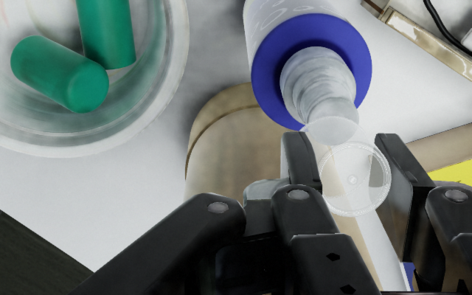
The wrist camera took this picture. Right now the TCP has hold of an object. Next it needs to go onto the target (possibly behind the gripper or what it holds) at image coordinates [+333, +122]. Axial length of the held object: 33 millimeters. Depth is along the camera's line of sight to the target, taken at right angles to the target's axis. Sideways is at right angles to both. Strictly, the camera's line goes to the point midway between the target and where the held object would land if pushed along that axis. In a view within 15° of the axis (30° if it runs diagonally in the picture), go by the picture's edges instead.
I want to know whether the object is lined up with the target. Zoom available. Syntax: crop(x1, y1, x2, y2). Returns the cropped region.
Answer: crop(180, 60, 400, 280)
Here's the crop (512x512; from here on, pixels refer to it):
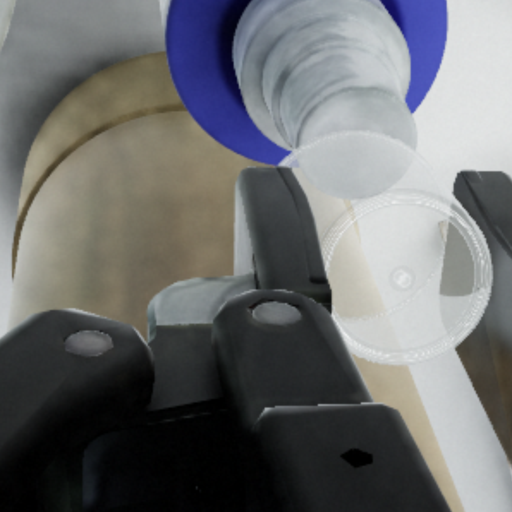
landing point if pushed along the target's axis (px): [343, 204]
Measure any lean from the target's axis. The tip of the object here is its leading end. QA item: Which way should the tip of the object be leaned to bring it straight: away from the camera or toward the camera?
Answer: The tip should be leaned 14° toward the camera.
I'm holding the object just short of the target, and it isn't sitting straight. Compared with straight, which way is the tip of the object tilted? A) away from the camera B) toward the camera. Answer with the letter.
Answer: A
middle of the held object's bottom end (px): [352, 227]
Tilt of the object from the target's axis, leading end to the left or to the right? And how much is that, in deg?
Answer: left, 6°
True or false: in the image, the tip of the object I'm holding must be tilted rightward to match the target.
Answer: True
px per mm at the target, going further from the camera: 6.4
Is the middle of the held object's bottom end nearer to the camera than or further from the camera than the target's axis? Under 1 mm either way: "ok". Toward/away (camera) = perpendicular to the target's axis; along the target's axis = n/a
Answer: further
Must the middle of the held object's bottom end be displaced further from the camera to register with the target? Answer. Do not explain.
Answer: no
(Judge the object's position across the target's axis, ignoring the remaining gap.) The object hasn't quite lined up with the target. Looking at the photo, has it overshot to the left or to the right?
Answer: It has overshot to the left.
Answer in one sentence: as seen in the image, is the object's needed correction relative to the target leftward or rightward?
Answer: Its needed correction is rightward.
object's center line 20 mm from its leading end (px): [380, 256]
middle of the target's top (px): [357, 145]
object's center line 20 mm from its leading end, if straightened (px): [378, 295]
